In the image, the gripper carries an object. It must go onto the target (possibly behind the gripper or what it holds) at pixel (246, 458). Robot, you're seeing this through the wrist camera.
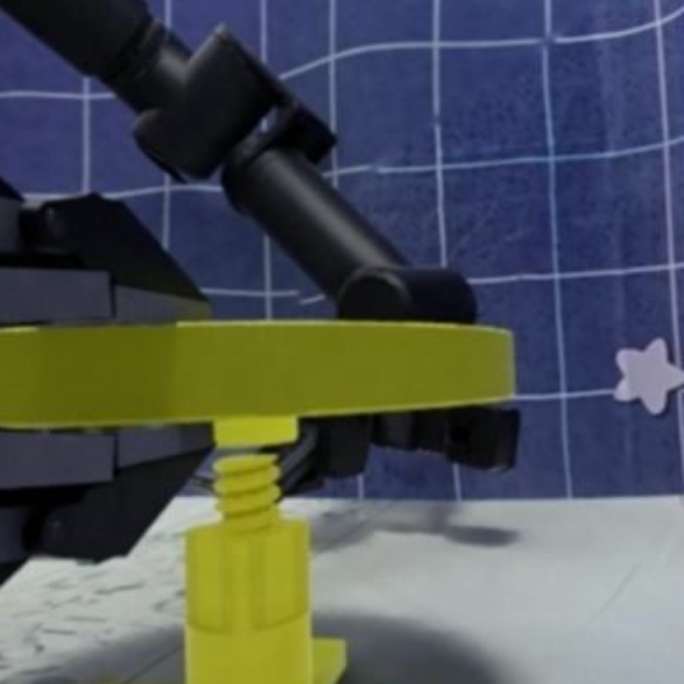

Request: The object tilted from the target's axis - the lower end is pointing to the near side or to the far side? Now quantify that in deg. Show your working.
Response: If it were straight, the object would be seen about 84° from end-on
It's seen about 85° from end-on
Its rear end leans 85 - 84 = 1° to the far side, so its lower end points to the near side
Answer: 1 degree to the near side
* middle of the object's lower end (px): (236, 442)
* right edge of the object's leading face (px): (297, 438)
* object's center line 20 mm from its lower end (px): (235, 384)
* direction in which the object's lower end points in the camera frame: [0.03, 1.00, -0.05]
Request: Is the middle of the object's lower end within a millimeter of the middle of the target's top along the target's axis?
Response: no
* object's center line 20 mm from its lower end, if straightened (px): (235, 384)
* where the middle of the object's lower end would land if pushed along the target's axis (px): (236, 458)
